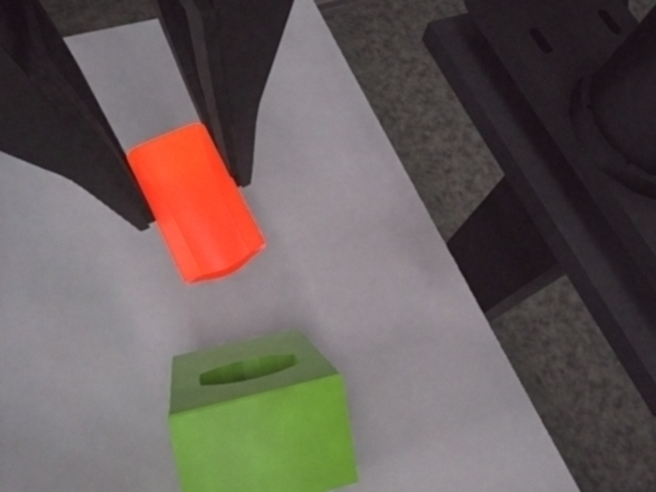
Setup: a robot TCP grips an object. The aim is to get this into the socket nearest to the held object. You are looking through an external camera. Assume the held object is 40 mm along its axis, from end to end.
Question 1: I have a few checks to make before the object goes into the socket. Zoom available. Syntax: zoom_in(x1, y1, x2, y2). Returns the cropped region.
zoom_in(10, 0, 410, 400)
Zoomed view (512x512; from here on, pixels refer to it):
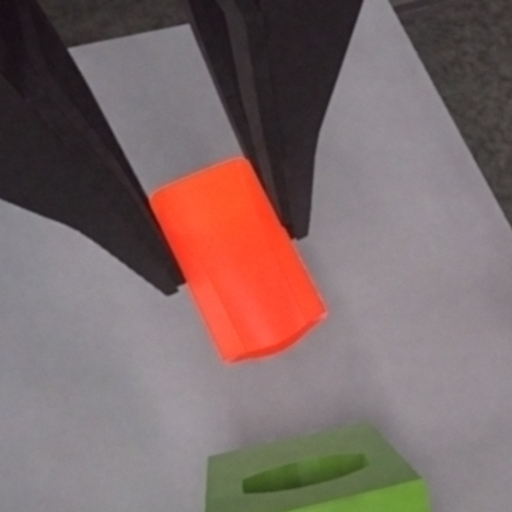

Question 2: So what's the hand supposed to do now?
Tilt the object's tail end 16 degrees right and 15 degrees closer to the camera, pivoting on its leading end. Move the object 0.7 mm right and 8.6 mm closer to the camera. Then push it straight in.

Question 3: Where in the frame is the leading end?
x=280, y=347

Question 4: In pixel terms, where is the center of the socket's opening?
x=305, y=472

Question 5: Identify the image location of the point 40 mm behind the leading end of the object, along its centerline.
x=200, y=184

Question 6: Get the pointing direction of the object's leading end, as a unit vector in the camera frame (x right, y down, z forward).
[0.46, 0.89, -0.09]

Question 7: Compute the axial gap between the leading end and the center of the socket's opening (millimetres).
25.4 mm

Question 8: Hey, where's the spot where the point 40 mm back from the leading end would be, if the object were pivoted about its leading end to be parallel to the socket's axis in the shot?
x=248, y=157

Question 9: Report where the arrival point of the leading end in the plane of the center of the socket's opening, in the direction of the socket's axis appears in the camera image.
x=300, y=461
